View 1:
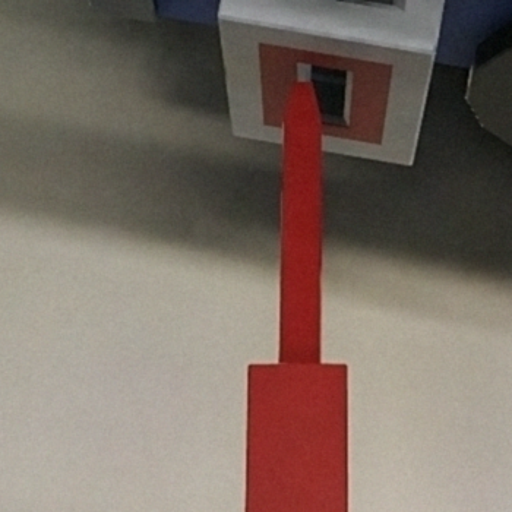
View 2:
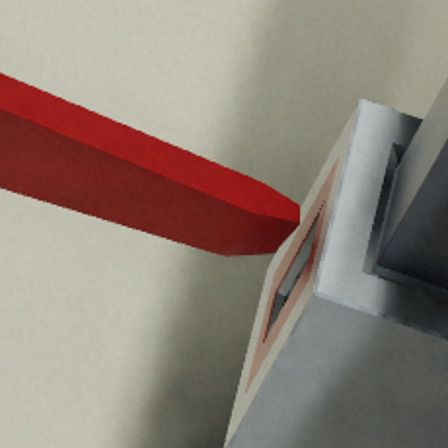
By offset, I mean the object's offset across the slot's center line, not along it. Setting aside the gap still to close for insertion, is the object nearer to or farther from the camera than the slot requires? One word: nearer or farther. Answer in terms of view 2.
nearer
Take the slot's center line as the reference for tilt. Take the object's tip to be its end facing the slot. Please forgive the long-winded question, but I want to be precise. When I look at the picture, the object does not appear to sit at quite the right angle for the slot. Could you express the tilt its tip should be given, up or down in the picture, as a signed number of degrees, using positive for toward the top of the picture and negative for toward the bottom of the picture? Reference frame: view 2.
-2°
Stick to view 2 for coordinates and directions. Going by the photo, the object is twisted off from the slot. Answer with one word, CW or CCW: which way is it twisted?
CCW
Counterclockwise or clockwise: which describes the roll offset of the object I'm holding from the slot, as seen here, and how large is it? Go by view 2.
Counterclockwise, 3°.
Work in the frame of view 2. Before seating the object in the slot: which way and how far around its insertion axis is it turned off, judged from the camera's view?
counterclockwise 3°
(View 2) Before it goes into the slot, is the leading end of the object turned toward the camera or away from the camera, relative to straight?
away
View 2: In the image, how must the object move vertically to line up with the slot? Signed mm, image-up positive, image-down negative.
-3.7 mm
